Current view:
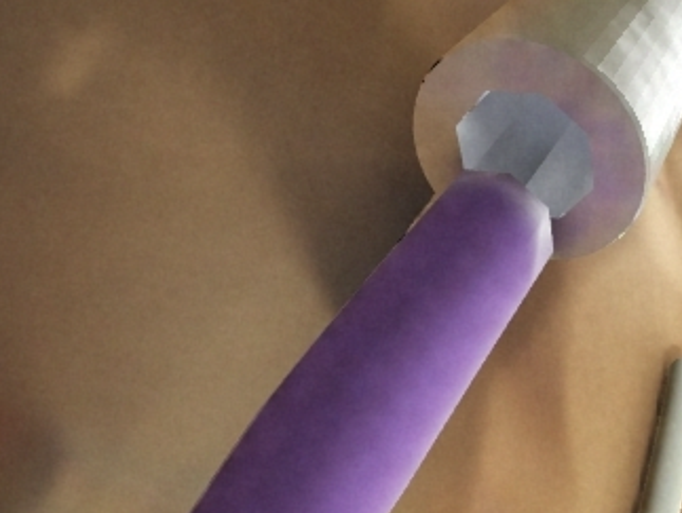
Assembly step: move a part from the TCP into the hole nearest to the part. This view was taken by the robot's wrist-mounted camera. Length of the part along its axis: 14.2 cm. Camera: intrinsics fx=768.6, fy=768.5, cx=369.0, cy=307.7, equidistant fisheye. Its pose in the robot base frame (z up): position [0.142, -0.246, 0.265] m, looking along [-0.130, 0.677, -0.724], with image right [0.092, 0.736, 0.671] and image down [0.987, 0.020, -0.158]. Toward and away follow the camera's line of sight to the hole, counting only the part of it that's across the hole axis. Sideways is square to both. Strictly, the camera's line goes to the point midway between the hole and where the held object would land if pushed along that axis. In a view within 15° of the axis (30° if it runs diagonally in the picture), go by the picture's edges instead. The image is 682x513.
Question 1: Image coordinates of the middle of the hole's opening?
(523, 156)

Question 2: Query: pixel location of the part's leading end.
(496, 222)

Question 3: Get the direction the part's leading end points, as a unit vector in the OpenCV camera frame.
[0.50, -0.61, 0.61]

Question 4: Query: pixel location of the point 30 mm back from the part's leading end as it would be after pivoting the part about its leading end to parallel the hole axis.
(337, 434)

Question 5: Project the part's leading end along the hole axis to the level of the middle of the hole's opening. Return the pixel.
(502, 213)

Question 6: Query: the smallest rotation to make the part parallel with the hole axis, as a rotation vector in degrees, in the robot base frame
[0, 0, 0]

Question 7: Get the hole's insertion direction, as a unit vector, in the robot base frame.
[-0.64, 0.77, 0.00]

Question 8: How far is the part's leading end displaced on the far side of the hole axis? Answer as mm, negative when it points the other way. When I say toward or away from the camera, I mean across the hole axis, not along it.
+7.6

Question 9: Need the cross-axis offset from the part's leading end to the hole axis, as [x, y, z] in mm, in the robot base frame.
[-3.9, -3.2, 5.8]

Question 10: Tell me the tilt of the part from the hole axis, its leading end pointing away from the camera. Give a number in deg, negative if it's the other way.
0

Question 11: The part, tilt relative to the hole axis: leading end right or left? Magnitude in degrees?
0°
